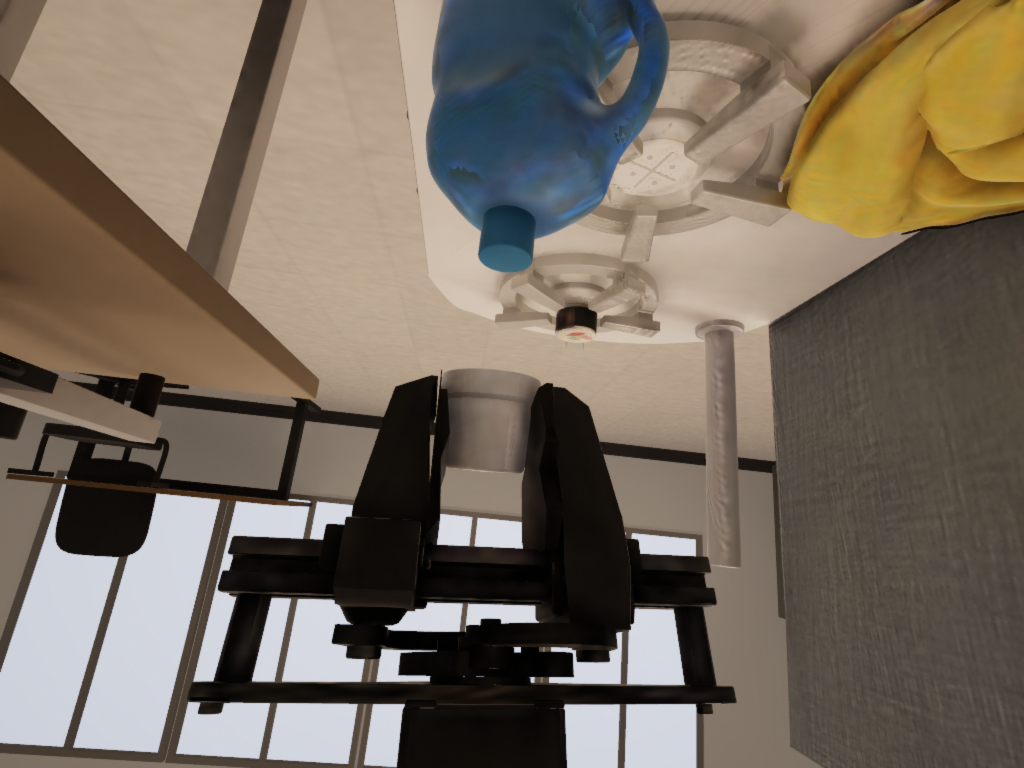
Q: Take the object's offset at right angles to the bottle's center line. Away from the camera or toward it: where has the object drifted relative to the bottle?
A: Toward it
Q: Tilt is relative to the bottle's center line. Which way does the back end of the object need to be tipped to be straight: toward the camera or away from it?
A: The back end needs to be tipped toward the camera.
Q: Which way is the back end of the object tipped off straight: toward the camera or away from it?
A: The back end is tipped away from the camera.
